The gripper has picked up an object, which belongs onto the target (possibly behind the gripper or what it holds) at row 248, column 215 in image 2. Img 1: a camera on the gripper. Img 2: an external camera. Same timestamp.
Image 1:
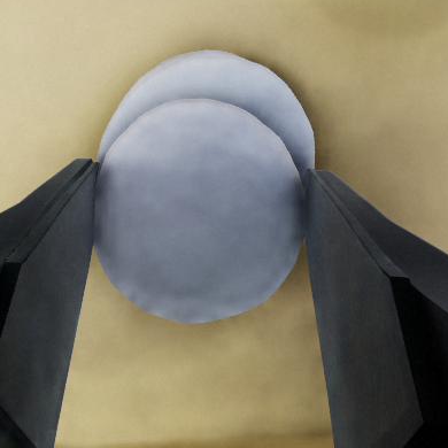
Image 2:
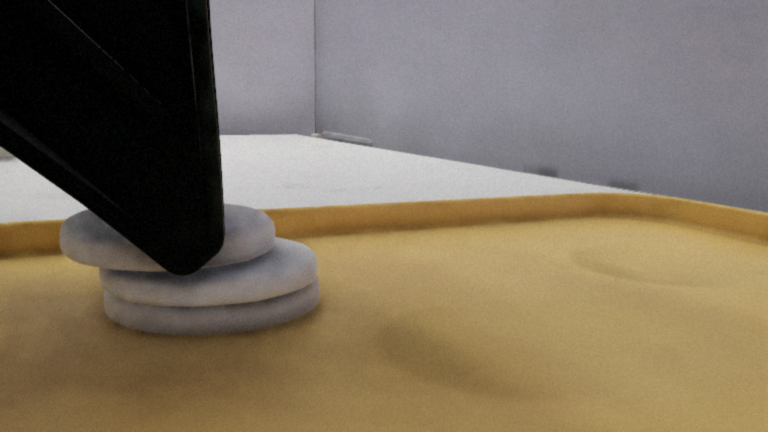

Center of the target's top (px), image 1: (206, 162)
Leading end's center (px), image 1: (197, 207)
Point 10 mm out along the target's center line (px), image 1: (207, 170)
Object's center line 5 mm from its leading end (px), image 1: (197, 212)
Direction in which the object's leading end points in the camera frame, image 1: [-0.01, -0.03, 1.00]
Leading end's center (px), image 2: (172, 244)
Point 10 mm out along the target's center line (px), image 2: (214, 212)
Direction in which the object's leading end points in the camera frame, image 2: [-0.05, 0.98, 0.19]
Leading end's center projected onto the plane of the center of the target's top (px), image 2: (172, 249)
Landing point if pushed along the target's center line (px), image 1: (197, 205)

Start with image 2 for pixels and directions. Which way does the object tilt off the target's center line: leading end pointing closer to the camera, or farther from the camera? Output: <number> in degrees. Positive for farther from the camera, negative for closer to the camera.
1

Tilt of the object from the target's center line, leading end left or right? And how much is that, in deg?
Left, 1 deg
